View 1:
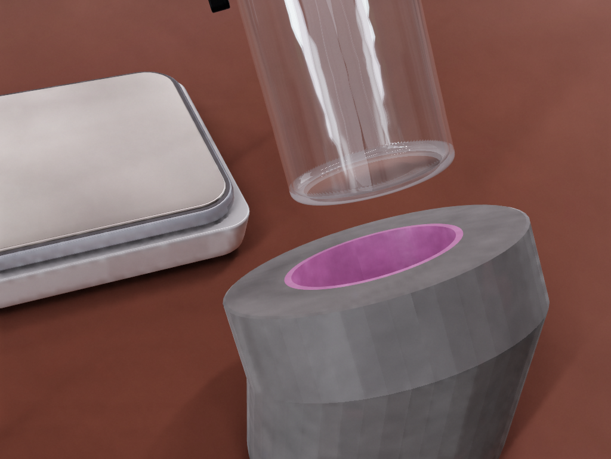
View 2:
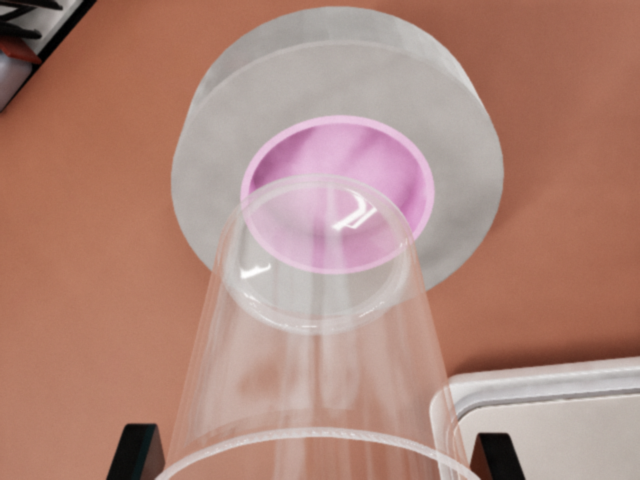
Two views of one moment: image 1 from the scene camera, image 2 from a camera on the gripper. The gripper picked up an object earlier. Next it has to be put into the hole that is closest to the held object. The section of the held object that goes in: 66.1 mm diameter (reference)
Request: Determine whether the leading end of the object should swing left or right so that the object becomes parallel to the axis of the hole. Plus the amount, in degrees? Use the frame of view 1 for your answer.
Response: Right, 1.4°
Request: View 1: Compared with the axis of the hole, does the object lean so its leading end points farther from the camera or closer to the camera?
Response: Farther
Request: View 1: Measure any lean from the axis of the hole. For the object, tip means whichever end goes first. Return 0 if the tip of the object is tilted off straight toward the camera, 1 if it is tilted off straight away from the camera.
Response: 1
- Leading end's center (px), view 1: [372, 177]
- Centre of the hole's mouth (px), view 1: [372, 254]
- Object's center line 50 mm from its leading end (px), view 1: [341, 52]
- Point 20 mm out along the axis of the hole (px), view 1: [359, 207]
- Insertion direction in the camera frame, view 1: [0.28, 0.94, 0.20]
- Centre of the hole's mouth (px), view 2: [337, 203]
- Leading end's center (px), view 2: [316, 255]
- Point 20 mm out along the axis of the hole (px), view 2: [340, 236]
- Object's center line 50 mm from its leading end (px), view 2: [316, 366]
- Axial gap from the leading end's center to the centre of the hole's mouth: 0.0295 m
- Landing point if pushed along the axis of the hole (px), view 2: [315, 204]
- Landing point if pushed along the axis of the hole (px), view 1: [392, 248]
